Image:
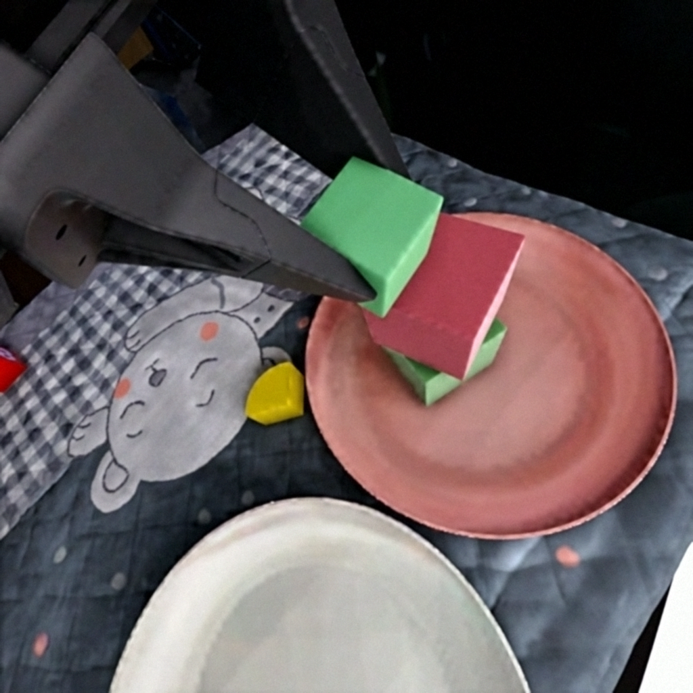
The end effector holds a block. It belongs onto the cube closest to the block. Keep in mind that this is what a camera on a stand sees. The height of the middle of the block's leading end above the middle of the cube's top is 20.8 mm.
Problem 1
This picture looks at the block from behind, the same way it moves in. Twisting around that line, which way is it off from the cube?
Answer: Clockwise.

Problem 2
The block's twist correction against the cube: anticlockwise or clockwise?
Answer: The twist correction is anticlockwise.

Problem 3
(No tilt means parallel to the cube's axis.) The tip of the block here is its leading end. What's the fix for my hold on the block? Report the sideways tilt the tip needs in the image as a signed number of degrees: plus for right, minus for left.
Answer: 8.6°

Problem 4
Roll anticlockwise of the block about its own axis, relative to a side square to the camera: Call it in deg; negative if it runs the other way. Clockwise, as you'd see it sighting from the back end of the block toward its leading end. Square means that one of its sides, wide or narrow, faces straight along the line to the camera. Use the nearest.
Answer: -32.6

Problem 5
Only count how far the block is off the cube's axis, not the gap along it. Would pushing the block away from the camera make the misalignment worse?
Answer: No

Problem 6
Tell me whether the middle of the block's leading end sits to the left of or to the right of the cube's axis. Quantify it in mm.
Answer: 25.2 mm left

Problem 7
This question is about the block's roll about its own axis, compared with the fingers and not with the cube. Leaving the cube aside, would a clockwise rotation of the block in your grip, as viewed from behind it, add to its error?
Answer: Yes

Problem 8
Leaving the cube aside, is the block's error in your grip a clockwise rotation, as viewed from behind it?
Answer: Yes

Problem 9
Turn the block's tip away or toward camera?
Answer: toward
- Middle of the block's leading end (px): (369, 265)
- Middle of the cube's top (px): (439, 263)
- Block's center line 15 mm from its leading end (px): (369, 240)
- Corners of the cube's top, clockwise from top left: (410, 203), (527, 234), (474, 339), (355, 292)
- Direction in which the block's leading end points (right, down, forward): [0.06, 0.27, 0.96]
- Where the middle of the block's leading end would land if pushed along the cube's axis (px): (377, 296)
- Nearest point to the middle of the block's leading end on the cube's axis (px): (440, 227)
